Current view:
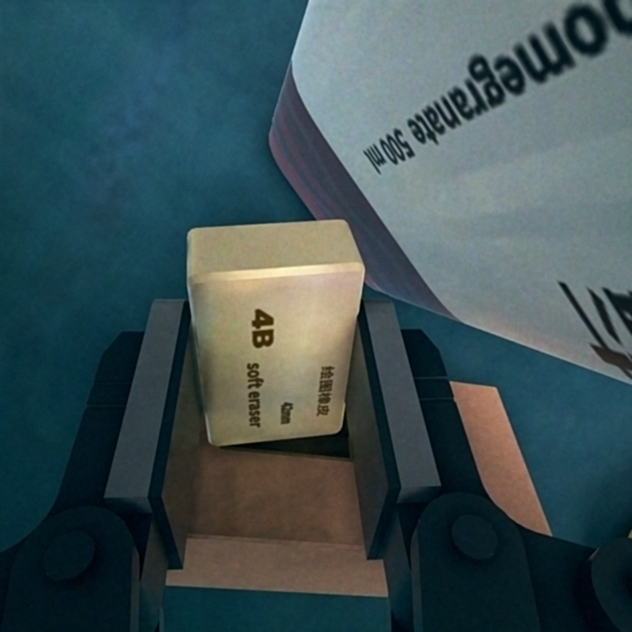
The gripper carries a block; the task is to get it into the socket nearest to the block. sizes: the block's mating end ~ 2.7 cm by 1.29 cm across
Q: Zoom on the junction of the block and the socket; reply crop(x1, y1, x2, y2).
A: crop(80, 200, 470, 590)
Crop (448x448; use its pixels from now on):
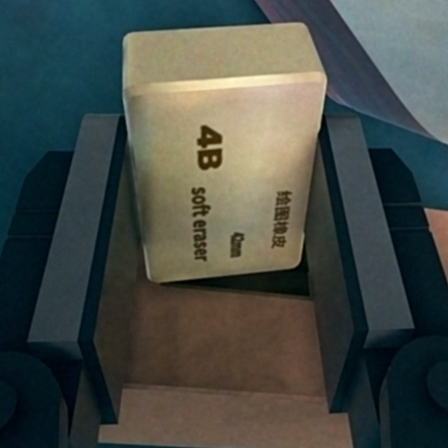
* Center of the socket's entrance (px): (254, 250)
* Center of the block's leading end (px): (222, 249)
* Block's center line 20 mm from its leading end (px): (221, 174)
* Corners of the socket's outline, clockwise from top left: (174, 204), (329, 223), (340, 299), (165, 282)
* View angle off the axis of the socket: 39°
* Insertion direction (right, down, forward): [-0.22, 0.73, 0.64]
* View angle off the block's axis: 36°
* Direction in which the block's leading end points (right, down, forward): [-0.04, 0.73, 0.68]
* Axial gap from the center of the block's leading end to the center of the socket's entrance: 4.4 mm
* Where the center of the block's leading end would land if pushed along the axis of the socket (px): (218, 264)
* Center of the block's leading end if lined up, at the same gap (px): (259, 236)
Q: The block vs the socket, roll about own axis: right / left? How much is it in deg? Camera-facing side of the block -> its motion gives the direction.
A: 8° right
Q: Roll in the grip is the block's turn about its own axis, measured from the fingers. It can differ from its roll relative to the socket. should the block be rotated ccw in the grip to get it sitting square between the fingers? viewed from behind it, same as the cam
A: no
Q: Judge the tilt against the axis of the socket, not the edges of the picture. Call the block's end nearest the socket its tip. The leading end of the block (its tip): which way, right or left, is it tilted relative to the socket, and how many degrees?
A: Right, 10°
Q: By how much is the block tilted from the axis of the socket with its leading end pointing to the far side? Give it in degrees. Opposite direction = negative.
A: +4
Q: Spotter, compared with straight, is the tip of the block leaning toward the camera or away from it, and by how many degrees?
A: Away from the camera, 4°
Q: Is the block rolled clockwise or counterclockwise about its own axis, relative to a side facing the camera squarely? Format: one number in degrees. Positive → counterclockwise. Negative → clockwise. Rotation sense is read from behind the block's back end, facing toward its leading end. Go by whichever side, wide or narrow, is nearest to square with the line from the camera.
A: +6
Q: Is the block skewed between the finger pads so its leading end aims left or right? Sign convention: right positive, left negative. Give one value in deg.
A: +1
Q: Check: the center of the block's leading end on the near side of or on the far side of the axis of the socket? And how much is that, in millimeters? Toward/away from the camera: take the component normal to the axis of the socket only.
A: 5.7 mm to the near side
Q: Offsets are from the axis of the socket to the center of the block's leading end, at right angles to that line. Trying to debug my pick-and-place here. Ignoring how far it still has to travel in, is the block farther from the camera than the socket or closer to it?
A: Closer
